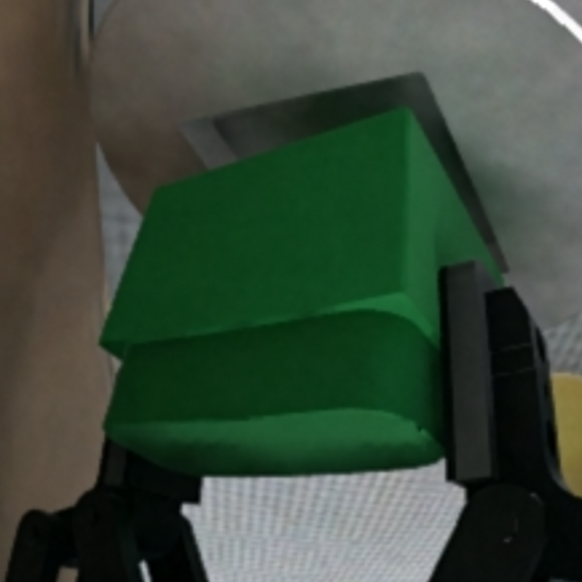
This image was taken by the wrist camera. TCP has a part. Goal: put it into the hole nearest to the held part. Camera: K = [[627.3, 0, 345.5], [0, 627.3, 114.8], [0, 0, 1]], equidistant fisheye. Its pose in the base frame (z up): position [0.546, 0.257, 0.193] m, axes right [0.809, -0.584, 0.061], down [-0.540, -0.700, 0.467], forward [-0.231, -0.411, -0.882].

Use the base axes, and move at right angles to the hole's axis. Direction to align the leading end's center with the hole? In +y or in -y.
+y
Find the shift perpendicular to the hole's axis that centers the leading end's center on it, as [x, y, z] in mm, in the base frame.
[1.5, 2.9, 0.7]
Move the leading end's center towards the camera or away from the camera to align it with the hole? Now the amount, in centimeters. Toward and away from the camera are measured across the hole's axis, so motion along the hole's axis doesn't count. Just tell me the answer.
towards, 0.31 cm
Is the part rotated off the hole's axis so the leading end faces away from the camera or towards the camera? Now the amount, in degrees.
away, 4 degrees
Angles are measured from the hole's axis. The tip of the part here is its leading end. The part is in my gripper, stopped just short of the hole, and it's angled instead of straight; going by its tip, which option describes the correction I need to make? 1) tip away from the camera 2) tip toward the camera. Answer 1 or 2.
2
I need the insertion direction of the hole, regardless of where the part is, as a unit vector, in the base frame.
[0.40, 0.00, -0.92]
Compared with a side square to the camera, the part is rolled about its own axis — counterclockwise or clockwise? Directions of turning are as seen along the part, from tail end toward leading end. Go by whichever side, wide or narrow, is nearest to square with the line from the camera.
counterclockwise
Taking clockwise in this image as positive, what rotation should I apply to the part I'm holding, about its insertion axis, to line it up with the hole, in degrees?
+2°
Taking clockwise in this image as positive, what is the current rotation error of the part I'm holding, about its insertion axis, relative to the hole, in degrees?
-2°
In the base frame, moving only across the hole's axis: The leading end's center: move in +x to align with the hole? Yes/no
yes
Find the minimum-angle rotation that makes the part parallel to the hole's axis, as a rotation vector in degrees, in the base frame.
[-5, -9, -2]
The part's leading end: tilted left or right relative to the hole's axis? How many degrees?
left, 10 degrees
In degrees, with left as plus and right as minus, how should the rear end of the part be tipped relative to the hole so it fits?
+10°
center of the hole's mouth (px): [346, 201]
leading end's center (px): [336, 241]
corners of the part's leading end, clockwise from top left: [152, 188], [408, 105], [505, 282], [291, 326]
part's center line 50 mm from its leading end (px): [312, 449]
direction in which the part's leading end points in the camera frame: [0.08, -0.65, 0.75]
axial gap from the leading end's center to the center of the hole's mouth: 0.94 cm
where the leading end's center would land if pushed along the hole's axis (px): [347, 211]
